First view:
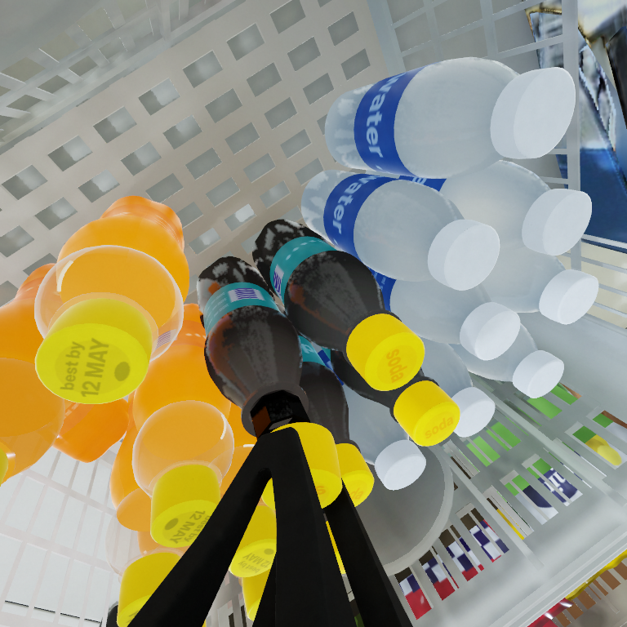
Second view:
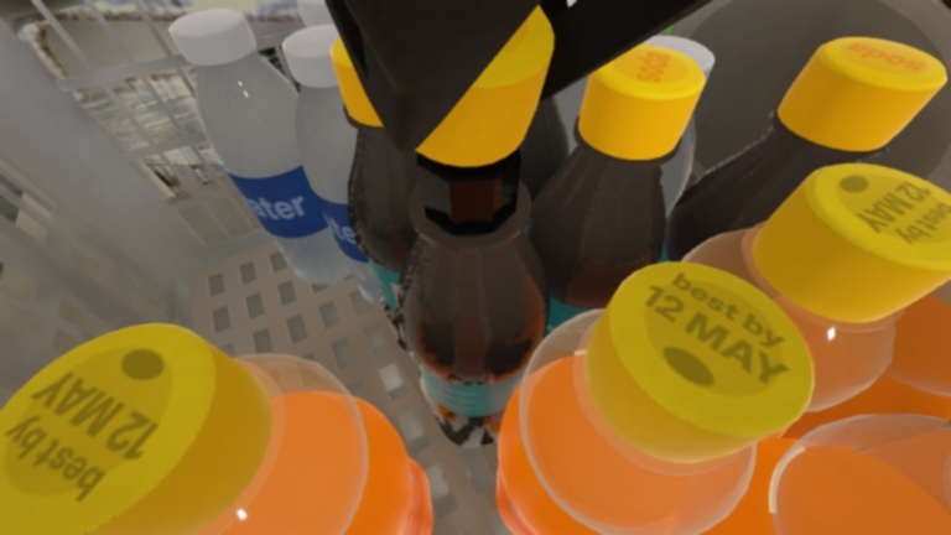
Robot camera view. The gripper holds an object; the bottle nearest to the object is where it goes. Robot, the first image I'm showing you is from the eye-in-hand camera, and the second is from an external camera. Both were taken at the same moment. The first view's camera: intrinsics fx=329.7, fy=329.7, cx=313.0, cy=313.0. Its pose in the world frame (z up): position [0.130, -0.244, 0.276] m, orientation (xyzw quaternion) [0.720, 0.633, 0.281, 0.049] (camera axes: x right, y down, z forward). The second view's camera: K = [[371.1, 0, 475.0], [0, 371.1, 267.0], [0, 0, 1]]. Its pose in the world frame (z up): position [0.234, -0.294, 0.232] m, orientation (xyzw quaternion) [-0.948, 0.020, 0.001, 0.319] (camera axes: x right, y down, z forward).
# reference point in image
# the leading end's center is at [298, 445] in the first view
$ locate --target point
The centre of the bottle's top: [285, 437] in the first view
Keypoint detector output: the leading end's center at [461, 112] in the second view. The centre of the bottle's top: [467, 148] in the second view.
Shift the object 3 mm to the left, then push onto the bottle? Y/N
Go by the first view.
No. Tilt the object's back end 14° to the right and 5° toward the viewer, pivoting on its leading end. Then make that move, and guide it straight on.
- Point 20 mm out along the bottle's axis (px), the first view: [301, 480]
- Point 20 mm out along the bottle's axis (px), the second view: [464, 46]
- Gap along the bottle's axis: 6 mm
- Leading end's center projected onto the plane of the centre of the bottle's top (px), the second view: [462, 139]
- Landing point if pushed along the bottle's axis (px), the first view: [293, 433]
